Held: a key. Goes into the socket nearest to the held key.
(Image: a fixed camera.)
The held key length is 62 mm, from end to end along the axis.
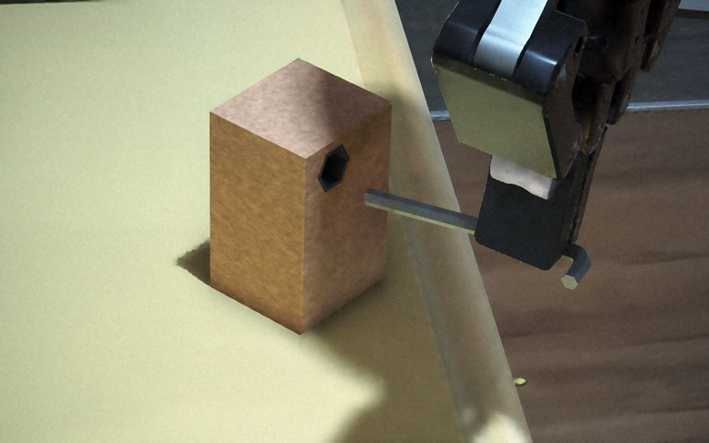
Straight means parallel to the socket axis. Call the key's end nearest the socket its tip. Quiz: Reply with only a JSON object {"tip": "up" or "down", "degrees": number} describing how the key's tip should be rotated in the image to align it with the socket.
{"tip": "up", "degrees": 10.4}

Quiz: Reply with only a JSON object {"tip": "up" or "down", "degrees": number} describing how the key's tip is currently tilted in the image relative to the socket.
{"tip": "down", "degrees": 10.4}

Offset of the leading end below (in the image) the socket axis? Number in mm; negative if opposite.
2.6

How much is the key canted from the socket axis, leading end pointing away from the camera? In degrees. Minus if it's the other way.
-9.7

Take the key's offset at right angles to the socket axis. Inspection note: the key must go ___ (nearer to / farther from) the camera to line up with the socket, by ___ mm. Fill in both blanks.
Nearer to, 3.3 mm

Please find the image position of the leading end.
[367, 196]

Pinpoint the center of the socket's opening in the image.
[333, 168]

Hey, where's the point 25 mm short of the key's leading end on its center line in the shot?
[457, 221]

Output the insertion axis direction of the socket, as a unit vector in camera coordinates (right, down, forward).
[-0.77, -0.39, 0.51]

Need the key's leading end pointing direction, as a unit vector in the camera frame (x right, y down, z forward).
[-0.90, -0.25, 0.35]

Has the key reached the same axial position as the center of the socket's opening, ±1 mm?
No

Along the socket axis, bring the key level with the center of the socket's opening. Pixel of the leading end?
[335, 180]
